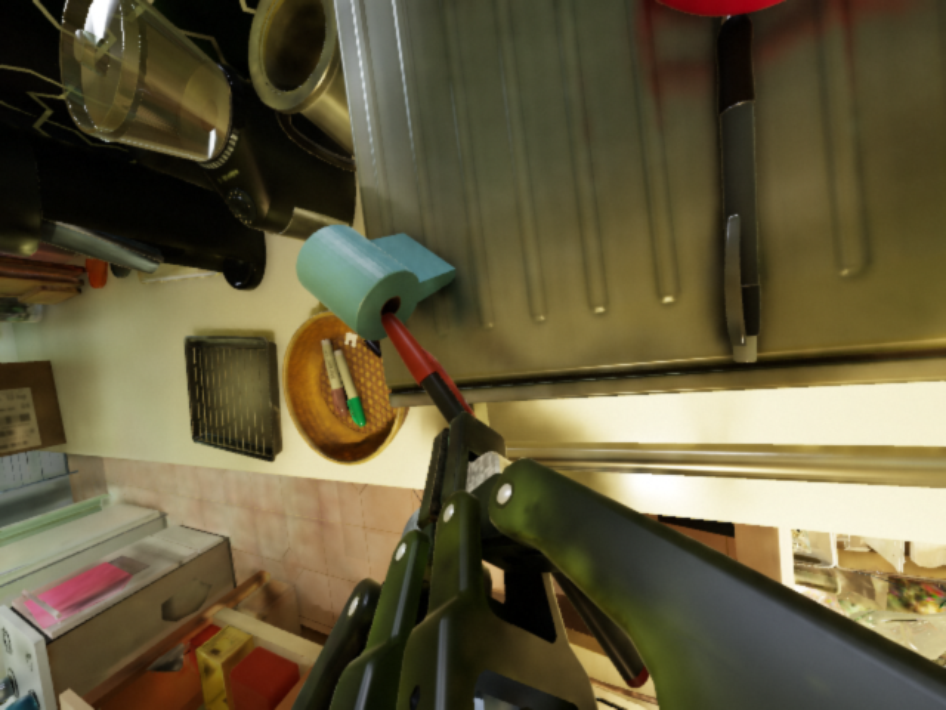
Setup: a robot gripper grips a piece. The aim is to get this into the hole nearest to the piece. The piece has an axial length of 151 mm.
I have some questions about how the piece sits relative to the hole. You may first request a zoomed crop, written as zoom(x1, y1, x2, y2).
zoom(310, 230, 460, 380)
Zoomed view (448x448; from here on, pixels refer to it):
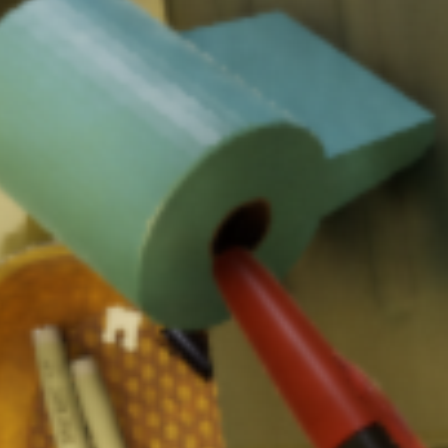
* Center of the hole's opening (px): [242, 232]
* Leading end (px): [229, 261]
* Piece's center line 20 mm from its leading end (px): [296, 356]
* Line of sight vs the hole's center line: 57 degrees
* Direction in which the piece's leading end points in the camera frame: [-0.59, -0.74, 0.33]
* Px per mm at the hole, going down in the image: 6.3
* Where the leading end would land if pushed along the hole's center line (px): [215, 250]
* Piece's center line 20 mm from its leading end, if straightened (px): [322, 336]
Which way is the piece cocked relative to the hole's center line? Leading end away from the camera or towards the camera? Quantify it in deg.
3 degrees away
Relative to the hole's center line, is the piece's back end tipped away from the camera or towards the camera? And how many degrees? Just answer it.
3 degrees towards
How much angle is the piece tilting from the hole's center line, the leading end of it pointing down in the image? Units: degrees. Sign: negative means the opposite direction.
-13
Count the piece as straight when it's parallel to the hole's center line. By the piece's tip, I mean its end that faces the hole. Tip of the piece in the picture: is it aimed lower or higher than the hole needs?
higher
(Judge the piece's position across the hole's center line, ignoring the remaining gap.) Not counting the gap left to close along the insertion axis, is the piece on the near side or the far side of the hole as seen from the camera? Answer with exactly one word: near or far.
near
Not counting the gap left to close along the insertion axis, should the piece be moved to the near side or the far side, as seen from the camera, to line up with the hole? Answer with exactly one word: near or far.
far
